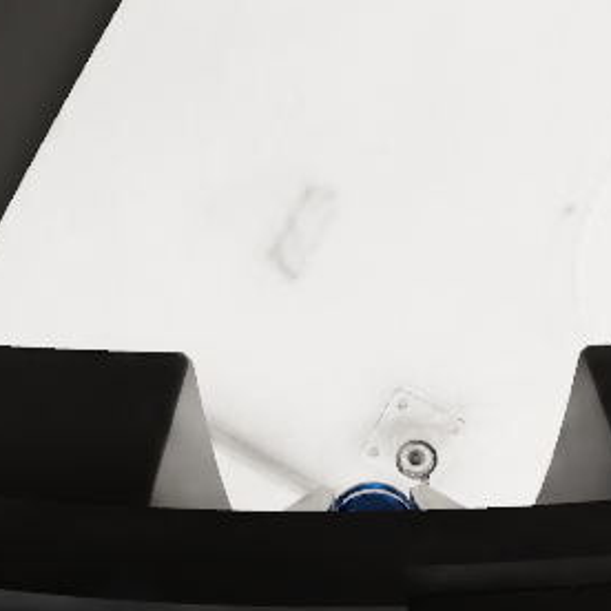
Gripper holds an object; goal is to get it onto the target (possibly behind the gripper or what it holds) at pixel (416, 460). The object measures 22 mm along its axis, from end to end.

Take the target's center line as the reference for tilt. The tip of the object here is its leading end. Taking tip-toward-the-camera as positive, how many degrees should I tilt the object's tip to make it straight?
12 degrees
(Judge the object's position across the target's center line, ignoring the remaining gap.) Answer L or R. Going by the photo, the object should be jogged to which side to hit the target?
R
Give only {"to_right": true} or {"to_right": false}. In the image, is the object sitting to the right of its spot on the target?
{"to_right": false}
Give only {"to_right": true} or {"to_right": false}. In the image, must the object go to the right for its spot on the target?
{"to_right": true}
